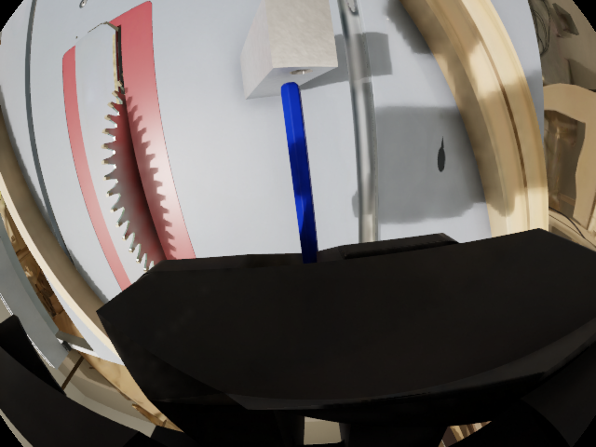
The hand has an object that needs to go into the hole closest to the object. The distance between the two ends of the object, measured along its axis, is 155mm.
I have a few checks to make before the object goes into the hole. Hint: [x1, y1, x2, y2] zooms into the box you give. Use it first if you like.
[230, 60, 360, 190]
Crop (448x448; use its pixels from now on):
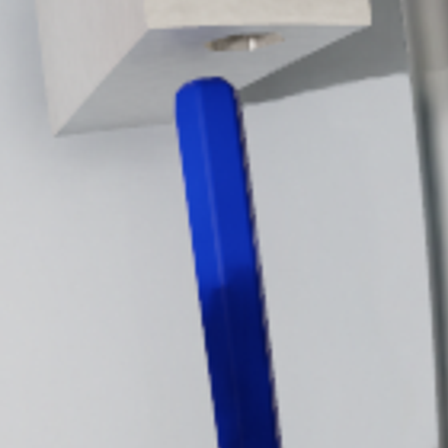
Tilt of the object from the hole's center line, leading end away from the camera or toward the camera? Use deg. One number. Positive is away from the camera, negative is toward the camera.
1.9
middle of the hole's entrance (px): [244, 42]
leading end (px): [204, 80]
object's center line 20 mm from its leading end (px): [230, 280]
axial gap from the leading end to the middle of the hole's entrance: 4 mm
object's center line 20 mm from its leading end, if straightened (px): [227, 280]
